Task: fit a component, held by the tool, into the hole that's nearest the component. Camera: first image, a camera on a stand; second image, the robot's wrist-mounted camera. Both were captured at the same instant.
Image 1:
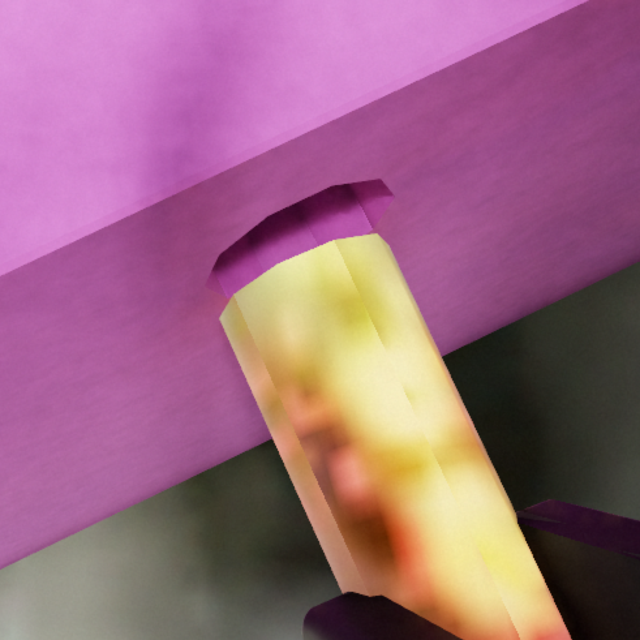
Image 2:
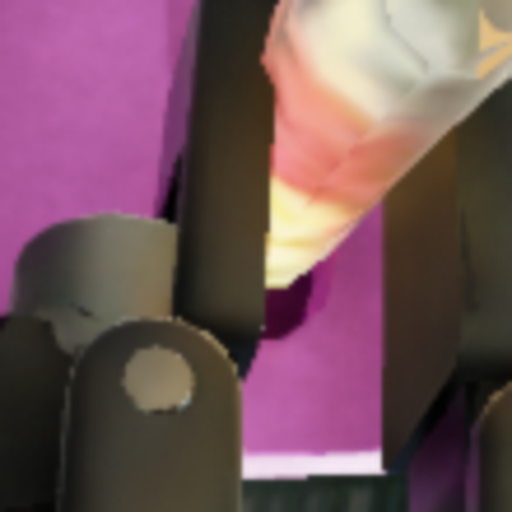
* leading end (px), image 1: [303, 279]
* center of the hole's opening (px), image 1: [300, 241]
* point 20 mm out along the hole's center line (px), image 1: [397, 428]
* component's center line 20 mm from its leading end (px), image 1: [388, 466]
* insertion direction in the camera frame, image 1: [-0.44, -0.89, 0.15]
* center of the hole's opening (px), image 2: [252, 254]
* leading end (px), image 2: [258, 210]
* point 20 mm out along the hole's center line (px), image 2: [277, 216]
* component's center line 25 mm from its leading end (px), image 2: [301, 143]
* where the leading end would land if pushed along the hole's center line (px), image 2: [256, 214]
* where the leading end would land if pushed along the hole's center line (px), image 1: [294, 261]
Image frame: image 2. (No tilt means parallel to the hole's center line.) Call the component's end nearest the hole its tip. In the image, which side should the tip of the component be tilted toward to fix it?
Right
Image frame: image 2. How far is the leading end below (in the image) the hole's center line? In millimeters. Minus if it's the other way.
-4.6
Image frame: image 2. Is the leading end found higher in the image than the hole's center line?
yes
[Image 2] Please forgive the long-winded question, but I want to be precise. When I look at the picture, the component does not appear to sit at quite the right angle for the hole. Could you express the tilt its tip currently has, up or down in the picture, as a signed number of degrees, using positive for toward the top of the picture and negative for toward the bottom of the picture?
-2.9°
